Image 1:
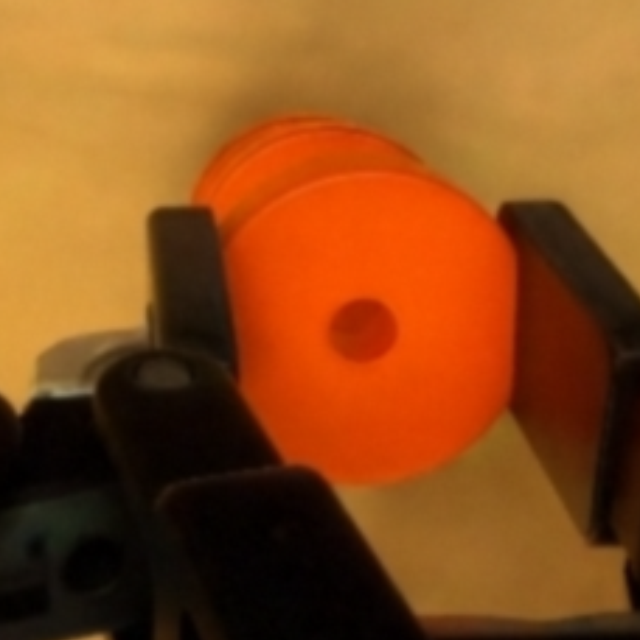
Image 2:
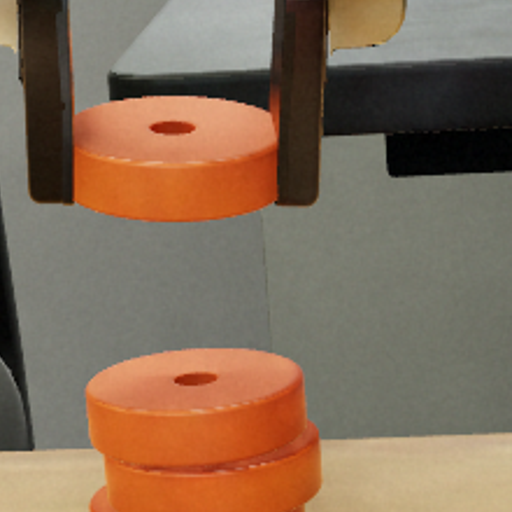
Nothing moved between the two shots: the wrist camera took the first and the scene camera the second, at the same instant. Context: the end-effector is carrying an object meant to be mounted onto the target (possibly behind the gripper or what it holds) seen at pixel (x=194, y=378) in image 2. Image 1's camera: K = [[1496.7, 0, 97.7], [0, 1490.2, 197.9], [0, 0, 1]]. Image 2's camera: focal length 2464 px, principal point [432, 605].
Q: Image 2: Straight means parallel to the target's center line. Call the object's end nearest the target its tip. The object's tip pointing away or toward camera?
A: away
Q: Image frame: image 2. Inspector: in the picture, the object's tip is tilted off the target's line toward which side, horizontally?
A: Left
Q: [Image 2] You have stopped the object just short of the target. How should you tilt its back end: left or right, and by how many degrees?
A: Left, 4°
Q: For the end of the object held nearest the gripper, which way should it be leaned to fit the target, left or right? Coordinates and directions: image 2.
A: left
